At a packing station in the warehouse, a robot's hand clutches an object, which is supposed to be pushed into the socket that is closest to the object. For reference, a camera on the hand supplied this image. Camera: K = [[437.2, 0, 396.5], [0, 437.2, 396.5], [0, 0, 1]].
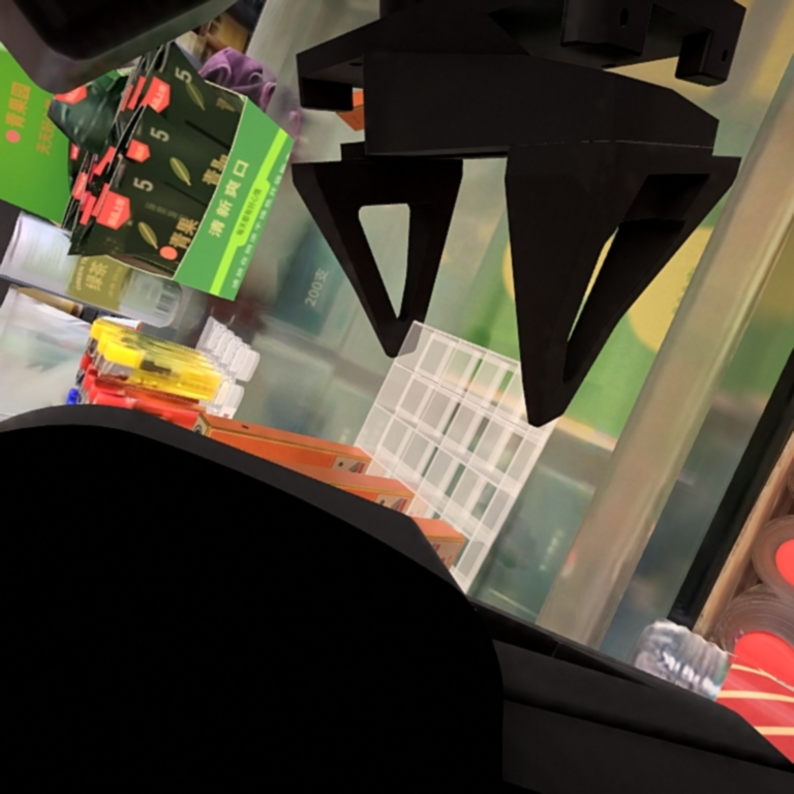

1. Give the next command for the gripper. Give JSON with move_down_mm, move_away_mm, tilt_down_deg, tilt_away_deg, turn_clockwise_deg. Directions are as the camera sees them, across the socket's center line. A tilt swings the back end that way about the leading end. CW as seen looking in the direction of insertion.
{"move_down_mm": 0.3, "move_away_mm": 0.3, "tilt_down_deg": 1, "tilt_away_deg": 4, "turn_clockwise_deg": 2}
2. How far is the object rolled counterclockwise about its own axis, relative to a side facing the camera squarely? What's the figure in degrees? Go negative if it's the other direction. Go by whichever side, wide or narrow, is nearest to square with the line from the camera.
-33
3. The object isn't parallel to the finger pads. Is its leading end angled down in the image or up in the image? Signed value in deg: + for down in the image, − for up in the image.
0
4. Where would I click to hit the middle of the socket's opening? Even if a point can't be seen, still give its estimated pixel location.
(443, 552)
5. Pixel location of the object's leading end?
(442, 551)
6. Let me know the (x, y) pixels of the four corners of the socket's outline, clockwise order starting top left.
(442, 517), (469, 540), (444, 589), (418, 563)
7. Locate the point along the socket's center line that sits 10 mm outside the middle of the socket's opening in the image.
(424, 552)
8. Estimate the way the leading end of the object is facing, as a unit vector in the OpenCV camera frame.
[0.61, 0.27, 0.74]
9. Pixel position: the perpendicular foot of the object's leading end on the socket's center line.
(441, 552)
